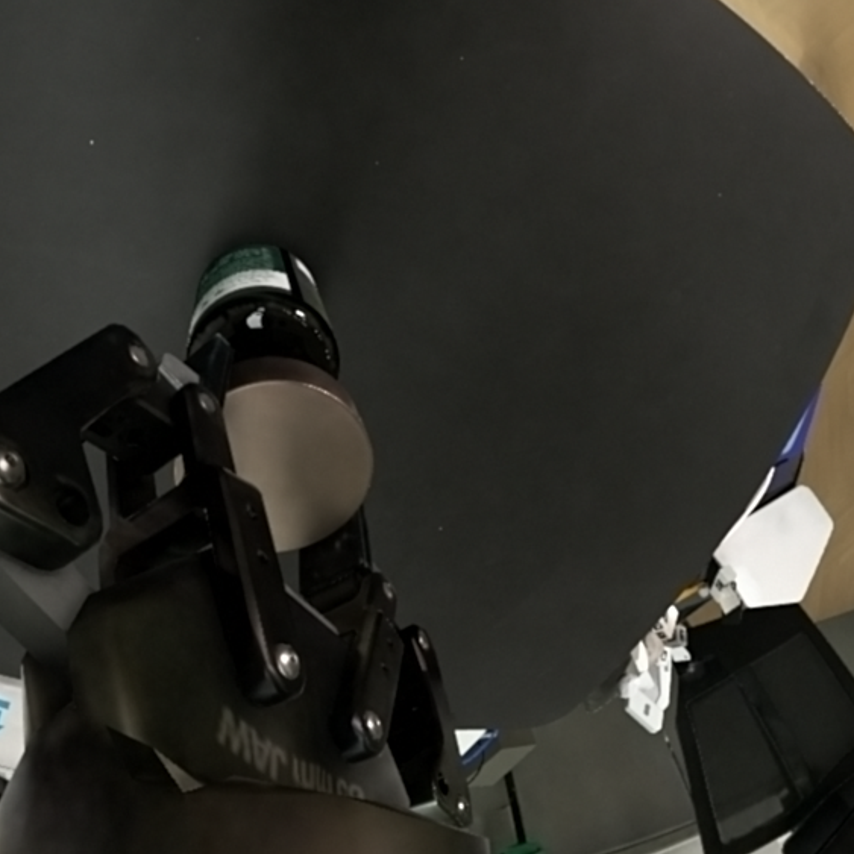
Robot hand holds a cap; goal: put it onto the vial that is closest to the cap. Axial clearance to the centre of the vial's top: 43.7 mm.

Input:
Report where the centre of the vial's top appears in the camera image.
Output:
(266, 401)
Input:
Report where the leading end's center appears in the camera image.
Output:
(270, 442)
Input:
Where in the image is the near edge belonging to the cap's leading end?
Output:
(261, 356)
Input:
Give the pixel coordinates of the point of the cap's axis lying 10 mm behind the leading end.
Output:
(272, 459)
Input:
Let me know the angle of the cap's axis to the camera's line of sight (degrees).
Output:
29
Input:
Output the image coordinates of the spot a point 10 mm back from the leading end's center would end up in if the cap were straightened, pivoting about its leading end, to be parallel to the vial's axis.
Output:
(271, 462)
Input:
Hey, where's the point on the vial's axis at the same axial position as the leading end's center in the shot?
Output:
(272, 472)
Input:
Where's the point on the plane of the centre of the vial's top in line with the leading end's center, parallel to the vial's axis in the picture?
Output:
(263, 374)
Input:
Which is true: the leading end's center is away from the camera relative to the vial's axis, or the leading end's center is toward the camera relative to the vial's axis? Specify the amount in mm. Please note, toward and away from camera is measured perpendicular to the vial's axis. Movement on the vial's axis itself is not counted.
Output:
11.1 mm toward
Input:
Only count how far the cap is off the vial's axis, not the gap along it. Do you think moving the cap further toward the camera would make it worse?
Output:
Yes
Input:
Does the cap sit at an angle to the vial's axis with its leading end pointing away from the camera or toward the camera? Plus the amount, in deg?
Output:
5° away
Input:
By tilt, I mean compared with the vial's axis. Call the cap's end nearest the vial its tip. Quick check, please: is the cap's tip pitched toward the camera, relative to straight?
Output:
No
